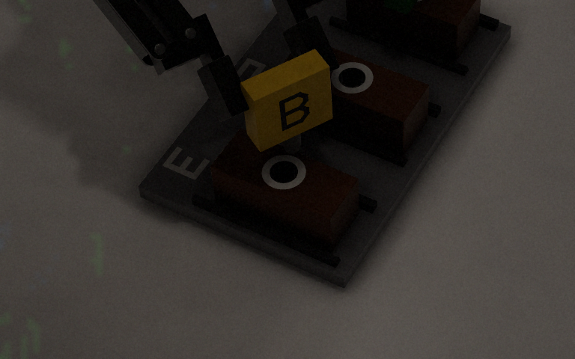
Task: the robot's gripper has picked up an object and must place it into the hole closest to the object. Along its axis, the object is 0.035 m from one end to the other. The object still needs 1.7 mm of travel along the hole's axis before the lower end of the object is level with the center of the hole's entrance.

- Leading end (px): (292, 148)
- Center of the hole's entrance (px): (283, 172)
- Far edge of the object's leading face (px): (291, 142)
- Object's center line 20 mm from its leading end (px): (288, 107)
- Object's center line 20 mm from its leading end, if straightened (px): (289, 107)
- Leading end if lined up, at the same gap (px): (283, 168)
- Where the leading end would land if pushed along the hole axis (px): (292, 152)

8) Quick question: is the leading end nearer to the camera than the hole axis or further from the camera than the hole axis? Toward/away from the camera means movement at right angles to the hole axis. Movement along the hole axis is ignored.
Further

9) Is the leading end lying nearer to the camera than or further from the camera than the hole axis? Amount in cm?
Further, 0.78 cm

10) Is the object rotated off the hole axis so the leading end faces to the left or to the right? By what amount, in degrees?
Right, 1°
